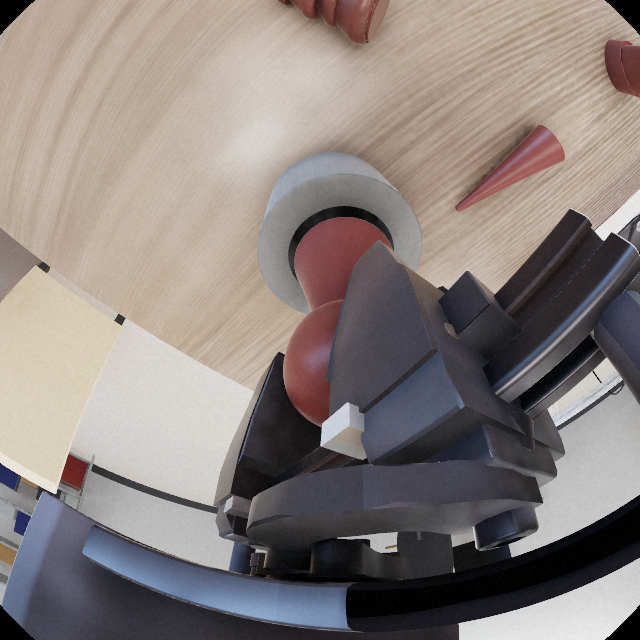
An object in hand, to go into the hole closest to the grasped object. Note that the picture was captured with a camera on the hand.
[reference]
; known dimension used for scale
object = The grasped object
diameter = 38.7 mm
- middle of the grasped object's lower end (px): (344, 261)
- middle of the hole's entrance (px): (342, 256)
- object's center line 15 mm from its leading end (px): (346, 281)
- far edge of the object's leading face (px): (353, 300)
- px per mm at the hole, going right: 2.5
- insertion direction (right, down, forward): [-0.05, -0.66, 0.75]
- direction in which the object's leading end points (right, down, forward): [0.02, -0.63, 0.78]
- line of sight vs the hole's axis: 30.2°
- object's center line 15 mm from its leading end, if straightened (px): (349, 283)
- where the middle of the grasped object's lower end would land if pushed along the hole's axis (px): (343, 256)
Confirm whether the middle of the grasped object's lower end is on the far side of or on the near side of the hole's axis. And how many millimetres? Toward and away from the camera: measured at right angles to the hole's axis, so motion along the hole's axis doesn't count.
0 mm
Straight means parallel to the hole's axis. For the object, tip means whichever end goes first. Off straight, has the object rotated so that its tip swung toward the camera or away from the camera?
Away from the camera
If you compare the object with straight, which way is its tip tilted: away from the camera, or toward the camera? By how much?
Away from the camera, 3.9 degrees
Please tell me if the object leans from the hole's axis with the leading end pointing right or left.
right
